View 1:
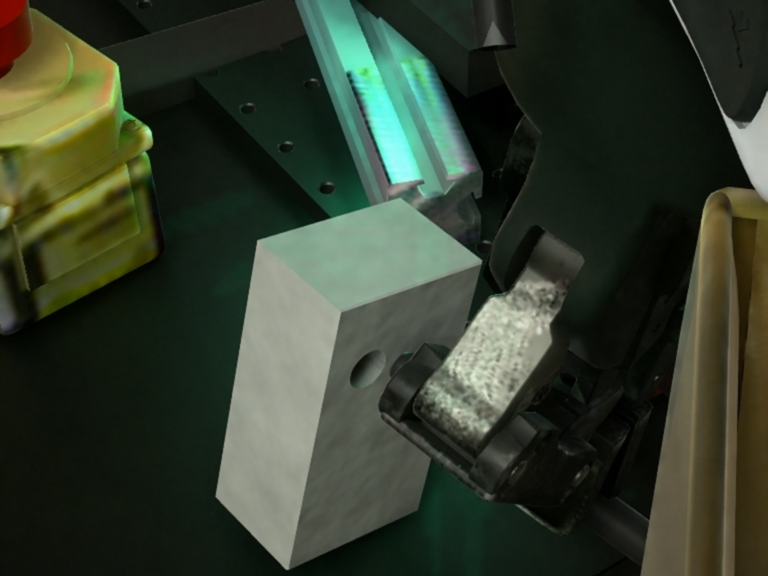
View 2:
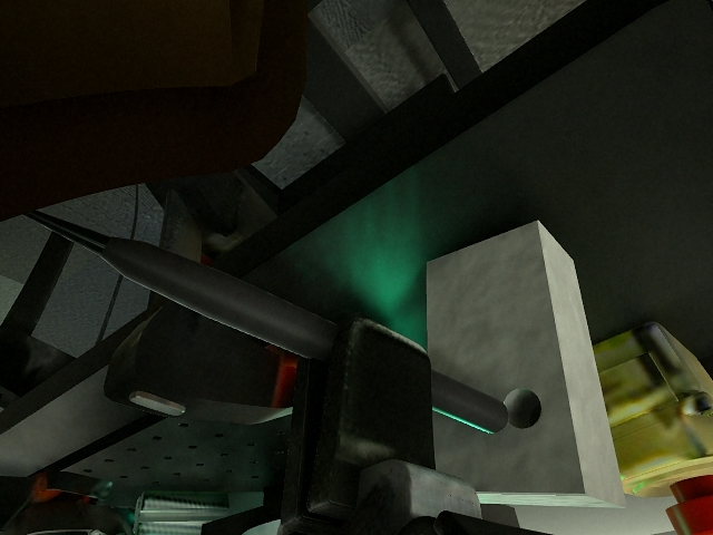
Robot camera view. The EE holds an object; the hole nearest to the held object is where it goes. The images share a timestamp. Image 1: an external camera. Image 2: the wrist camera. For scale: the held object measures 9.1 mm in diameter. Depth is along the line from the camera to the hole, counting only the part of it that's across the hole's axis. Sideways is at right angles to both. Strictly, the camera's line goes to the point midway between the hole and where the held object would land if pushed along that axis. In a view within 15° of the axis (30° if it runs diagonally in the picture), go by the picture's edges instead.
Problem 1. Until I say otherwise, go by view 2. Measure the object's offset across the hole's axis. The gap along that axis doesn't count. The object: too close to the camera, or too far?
Too far
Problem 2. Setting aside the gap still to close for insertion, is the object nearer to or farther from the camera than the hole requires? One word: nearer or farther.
farther
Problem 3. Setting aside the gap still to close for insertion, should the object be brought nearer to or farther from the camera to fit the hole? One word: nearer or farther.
nearer
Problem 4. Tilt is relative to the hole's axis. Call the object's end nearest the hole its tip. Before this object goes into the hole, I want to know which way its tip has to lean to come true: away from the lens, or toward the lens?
Away from the lens
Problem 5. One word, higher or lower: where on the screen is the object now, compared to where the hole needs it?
lower
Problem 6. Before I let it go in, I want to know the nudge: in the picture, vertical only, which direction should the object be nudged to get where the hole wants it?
Up
